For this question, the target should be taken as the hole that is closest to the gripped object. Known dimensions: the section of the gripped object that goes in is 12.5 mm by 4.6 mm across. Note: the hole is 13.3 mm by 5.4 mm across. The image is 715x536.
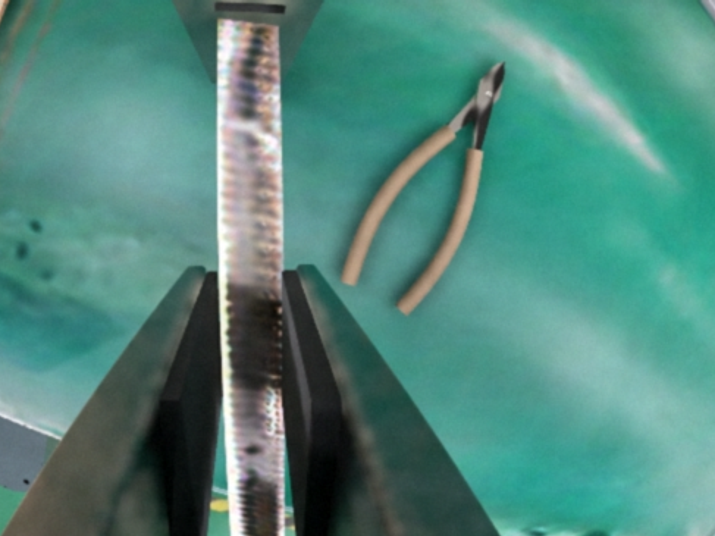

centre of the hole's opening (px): (249, 7)
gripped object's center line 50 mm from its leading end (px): (248, 258)
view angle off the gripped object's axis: 66°
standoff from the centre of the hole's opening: 1 mm
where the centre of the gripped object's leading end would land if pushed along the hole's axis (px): (247, 19)
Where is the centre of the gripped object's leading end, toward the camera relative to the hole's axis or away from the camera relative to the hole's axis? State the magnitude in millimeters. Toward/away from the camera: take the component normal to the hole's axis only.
away, 8 mm
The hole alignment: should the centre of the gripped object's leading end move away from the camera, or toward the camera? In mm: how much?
toward, 8 mm
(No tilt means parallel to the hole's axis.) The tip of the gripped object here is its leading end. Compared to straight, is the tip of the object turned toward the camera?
No
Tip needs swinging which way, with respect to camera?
Toward the camera.
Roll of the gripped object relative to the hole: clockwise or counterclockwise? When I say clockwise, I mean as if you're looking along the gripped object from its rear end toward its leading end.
clockwise
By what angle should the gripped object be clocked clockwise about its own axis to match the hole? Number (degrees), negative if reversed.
-5
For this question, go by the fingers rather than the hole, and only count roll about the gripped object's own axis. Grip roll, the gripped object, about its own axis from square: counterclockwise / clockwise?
clockwise
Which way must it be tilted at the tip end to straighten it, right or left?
right
